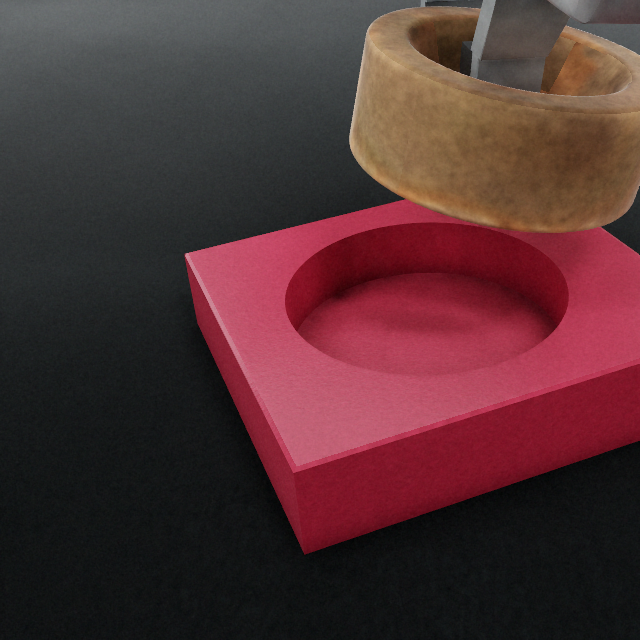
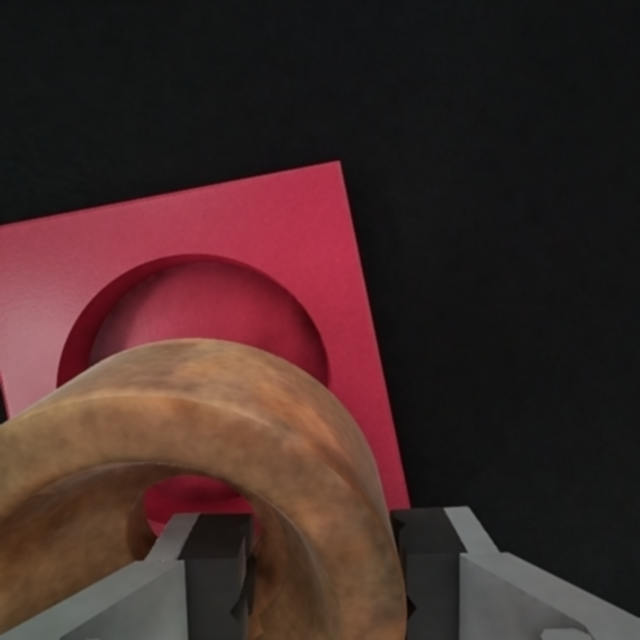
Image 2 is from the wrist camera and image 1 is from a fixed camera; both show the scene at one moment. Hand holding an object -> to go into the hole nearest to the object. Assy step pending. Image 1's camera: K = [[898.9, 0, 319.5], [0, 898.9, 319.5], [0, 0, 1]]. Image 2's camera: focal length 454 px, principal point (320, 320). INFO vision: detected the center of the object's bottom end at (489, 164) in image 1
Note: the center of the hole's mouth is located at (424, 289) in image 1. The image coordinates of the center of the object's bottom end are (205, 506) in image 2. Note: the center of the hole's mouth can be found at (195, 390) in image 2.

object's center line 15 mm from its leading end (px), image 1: (502, 112)
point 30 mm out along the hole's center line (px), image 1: (422, 193)
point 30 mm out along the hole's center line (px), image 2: (164, 410)
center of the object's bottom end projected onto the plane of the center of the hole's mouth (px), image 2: (228, 463)
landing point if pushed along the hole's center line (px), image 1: (486, 262)

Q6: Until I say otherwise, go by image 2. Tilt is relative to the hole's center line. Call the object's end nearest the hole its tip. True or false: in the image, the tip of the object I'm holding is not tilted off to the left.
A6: True

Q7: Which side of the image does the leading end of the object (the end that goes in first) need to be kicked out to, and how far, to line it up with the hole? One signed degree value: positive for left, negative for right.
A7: 2.0°

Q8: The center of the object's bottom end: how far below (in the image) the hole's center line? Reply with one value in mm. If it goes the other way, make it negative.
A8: 21

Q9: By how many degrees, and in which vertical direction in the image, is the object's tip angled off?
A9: 12.3° up

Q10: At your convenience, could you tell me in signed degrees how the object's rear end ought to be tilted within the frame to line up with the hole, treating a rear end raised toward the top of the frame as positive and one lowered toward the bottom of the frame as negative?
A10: +12.3°

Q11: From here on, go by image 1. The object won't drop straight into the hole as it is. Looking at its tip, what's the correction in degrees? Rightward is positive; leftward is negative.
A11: +12.4°

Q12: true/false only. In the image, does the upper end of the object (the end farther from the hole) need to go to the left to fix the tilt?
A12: true

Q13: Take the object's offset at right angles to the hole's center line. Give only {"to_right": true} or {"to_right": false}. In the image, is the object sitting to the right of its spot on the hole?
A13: {"to_right": true}
